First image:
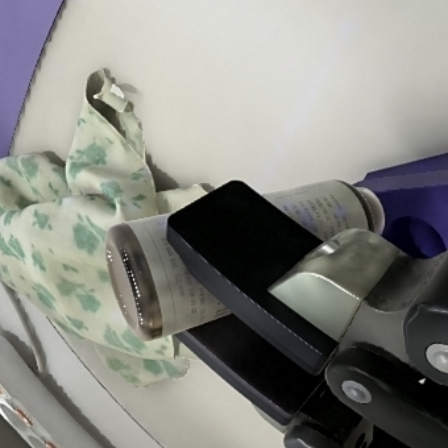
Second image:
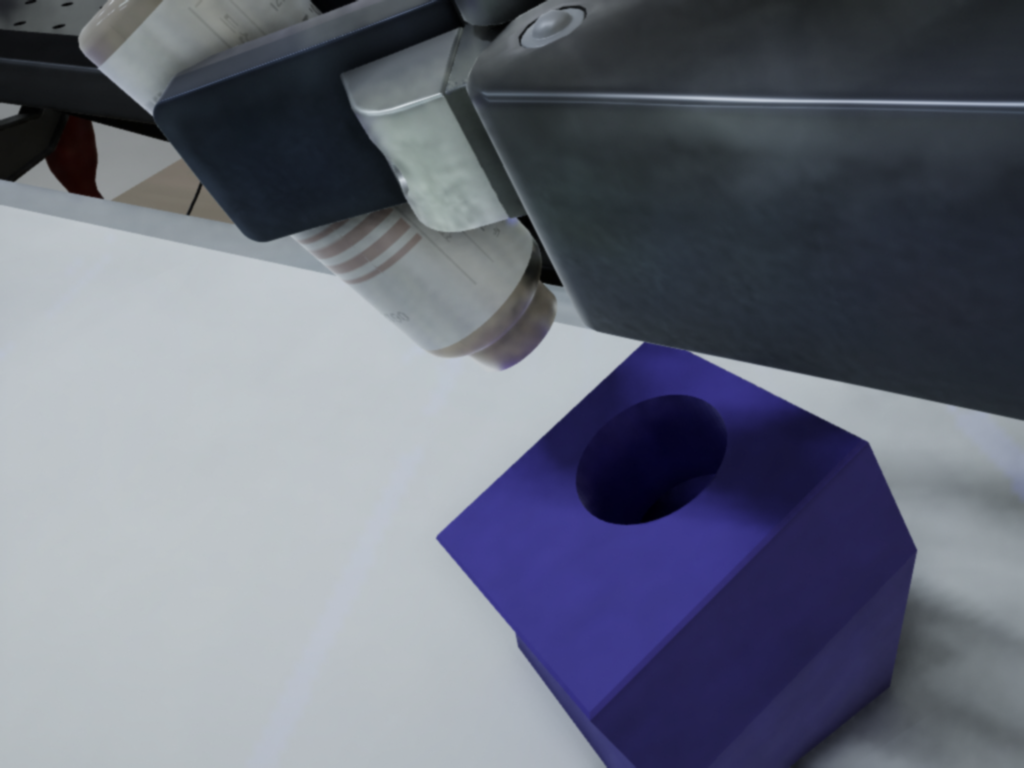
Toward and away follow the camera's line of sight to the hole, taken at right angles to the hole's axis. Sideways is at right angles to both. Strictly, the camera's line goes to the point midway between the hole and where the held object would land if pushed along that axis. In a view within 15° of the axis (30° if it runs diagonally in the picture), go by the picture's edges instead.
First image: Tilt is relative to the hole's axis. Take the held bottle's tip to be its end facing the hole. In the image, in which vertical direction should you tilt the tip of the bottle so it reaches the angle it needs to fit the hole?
Up
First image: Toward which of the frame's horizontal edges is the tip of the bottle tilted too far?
Toward the bottom edge
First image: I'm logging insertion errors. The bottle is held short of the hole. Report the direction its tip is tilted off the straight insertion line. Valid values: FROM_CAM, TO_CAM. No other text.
TO_CAM
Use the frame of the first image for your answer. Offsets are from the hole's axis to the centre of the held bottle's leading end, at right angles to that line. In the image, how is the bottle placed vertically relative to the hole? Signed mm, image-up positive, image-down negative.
+17.9 mm
